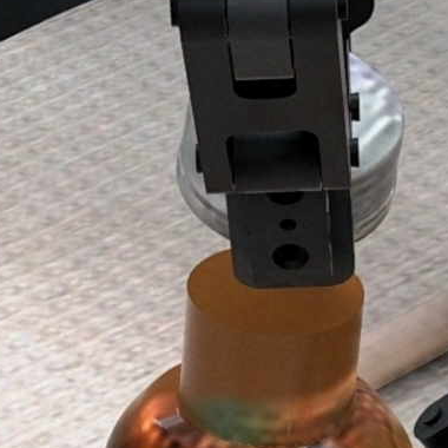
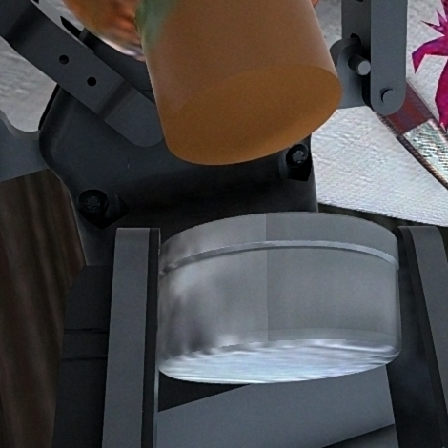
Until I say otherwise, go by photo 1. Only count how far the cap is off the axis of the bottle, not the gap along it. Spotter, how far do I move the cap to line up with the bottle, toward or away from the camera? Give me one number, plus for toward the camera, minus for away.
-4 mm

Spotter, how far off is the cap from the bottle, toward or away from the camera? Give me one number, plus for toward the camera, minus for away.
+4 mm

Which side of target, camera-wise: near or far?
Near.

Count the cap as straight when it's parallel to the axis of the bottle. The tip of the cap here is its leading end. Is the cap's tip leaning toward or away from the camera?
It's leaning away from the camera.

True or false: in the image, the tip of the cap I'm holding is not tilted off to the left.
False
